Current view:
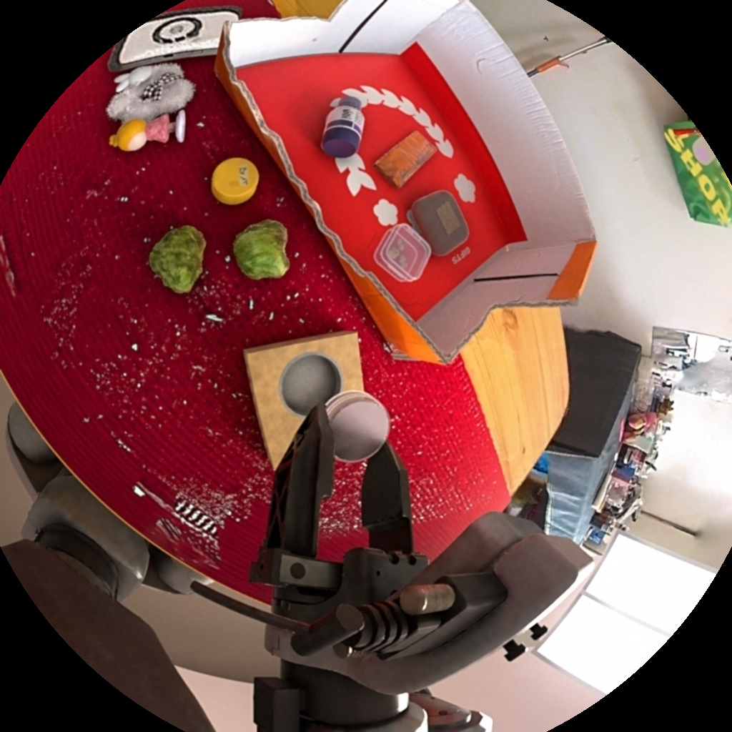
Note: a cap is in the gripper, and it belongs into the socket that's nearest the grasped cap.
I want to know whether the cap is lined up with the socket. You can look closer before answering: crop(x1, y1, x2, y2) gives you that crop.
crop(240, 320, 400, 480)
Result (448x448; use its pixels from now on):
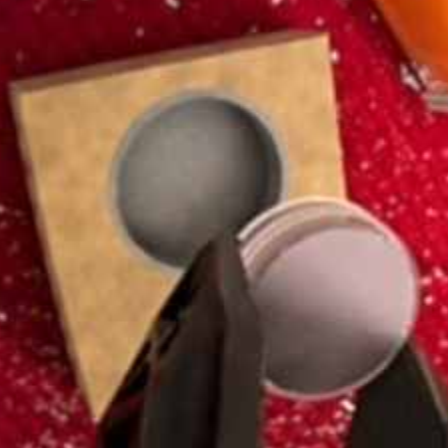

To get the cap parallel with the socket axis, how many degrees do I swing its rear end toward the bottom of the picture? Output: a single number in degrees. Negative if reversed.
-4

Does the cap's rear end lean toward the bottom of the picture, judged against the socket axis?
yes

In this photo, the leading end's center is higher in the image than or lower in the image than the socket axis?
lower

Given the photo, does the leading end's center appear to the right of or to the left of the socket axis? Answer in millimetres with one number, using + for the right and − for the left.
9.1

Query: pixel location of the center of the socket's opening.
(201, 185)

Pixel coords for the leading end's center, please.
(305, 285)

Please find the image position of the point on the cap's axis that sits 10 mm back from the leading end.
(324, 307)

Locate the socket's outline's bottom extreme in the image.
(206, 269)

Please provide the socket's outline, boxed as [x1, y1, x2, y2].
[115, 96, 282, 269]

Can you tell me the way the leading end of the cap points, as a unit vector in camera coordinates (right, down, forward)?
[-0.42, -0.24, 0.88]

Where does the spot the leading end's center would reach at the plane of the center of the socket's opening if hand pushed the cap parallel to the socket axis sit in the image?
(240, 235)

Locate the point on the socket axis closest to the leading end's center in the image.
(261, 227)
